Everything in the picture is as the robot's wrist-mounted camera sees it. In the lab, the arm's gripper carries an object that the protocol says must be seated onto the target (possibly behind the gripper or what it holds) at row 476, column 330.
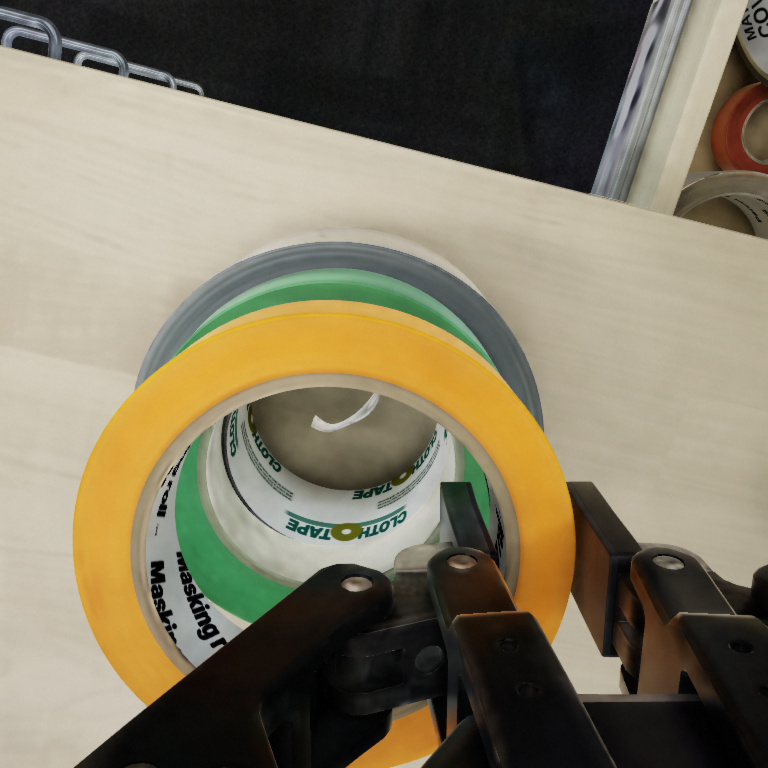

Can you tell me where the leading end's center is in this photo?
[332, 518]

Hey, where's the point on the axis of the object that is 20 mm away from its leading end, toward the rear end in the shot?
[326, 556]

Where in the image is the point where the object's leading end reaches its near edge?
[367, 302]

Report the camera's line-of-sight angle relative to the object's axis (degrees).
24 degrees

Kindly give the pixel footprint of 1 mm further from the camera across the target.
3.0

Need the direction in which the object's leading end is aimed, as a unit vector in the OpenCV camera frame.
[-0.01, -0.23, 0.97]

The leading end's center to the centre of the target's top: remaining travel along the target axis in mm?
40.5 mm

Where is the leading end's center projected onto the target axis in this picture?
[318, 545]

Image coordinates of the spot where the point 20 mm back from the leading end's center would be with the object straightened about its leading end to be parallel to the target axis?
[325, 562]

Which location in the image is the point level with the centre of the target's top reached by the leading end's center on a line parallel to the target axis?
[342, 453]

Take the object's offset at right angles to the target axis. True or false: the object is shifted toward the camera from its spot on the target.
True

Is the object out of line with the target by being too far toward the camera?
Yes

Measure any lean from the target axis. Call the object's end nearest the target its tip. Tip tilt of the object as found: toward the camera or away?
As found, the tip is tilted 4° away from the camera.

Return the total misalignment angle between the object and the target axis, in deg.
4 degrees
